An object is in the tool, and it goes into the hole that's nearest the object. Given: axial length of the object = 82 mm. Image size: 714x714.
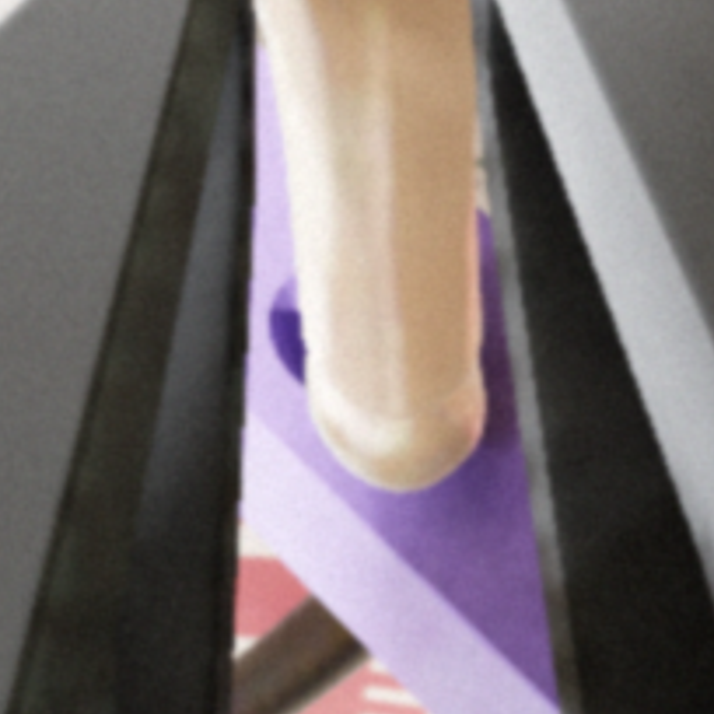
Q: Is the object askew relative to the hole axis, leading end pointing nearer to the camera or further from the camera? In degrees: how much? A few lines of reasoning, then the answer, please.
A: Leading end at [395, 405]
30 mm back along its center line: [379, 168]
If it were straight, that would be at [323, 171]
The difference has a component of 13.2 px nearer to the camera
At about 10.95 px/mm, that's 13.2 / 10.95 = 1.2 mm
Its tail end leans asin(1.2 / 30) = 2° that way, so its leading end points further from the camera
=> Further, 2 deg

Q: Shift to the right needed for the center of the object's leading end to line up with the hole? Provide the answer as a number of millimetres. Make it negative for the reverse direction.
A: -1.4

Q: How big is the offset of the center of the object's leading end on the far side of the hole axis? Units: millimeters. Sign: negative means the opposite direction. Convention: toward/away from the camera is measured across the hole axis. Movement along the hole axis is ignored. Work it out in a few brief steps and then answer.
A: Leading end at [395, 405], hole at [352, 319]
Gap along the axis ≈ 1.5 mm
Pushed straight in, it lands at [399, 415]
Its miss has a component of 106.3 px nearer to the camera
Scale that way ≈ 10.69 px/mm
Offset = 106.3 / 10.69 = 9.9 mm
=> -9.9

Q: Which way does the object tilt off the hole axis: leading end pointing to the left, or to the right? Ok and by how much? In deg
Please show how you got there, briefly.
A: Leading end at [395, 405]
30 mm back along its center line: [379, 168]
If it were straight, that would be at [323, 171]
The difference has a component of 54.7 px to the right
At about 13.17 px/mm, that's 54.7 / 13.17 = 4.2 mm
Its tail end leans asin(4.2 / 30) = 8° that way, so its leading end points to the left
=> Left, 8 deg
